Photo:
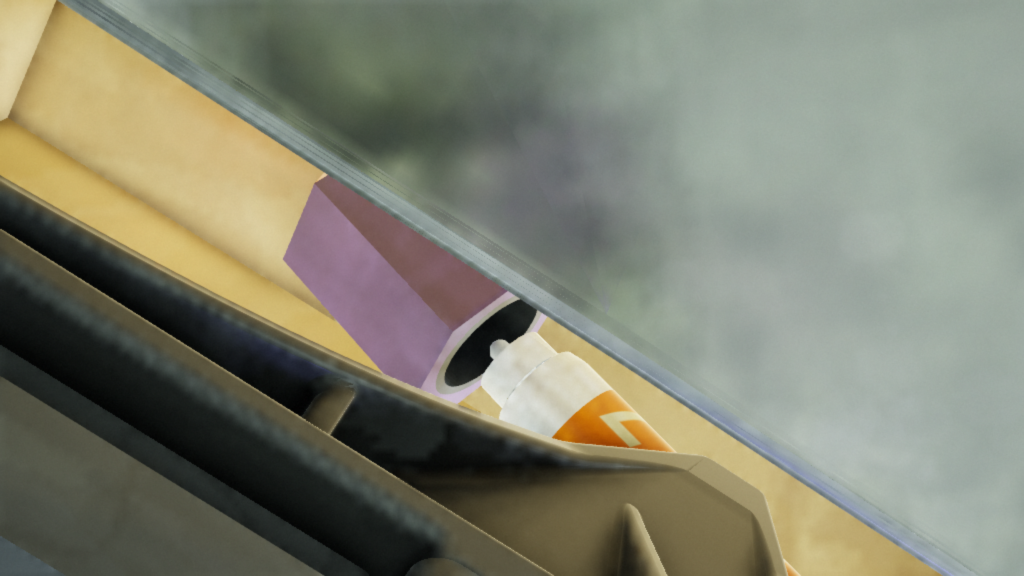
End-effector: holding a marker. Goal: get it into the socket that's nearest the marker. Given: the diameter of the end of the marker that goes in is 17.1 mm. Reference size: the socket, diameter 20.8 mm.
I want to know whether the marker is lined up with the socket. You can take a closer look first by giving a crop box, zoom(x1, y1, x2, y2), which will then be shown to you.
zoom(380, 260, 620, 500)
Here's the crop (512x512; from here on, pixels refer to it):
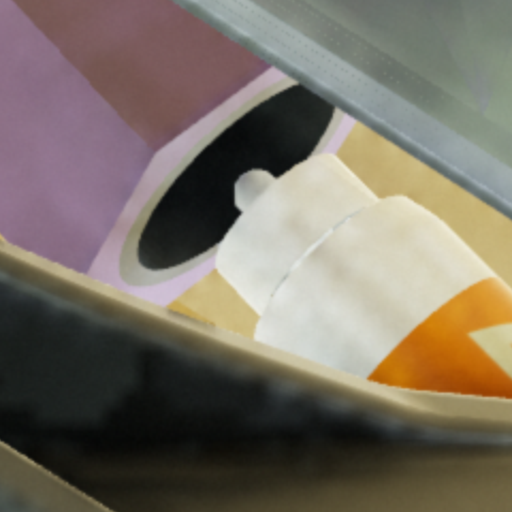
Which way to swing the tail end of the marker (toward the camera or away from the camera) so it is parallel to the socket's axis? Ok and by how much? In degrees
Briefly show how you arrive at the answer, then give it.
Leading end at (241, 177)
20 mm back along its center line: (420, 361)
If it were straight, that would be at (418, 363)
The difference has a component of 0.3 px toward the camera
At about 2.88 px/mm, that's 0.3 / 2.88 = 0.1 mm
Its tail end leans asin(0.1 / 20) = 0° that way
Answer: 0°
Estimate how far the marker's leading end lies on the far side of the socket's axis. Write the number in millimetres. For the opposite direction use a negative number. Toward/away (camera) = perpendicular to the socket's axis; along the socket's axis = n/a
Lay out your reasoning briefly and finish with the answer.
Leading end at (241, 177), socket at (238, 176)
Gap along the axis ≈ 2.0 mm
Pushed straight in, it lands at (225, 159)
Its miss has a component of 21.6 px toward the camera
Scale that way ≈ 4.11 px/mm
Offset = 21.6 / 4.11 = 5.3 mm
Answer: -5.3
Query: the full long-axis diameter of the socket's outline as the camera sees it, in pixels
263 px
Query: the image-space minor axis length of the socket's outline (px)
83 px
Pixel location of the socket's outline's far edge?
(266, 205)
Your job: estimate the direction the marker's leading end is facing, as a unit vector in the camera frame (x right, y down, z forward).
[-0.67, -0.66, 0.34]
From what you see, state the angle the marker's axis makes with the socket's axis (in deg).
1°
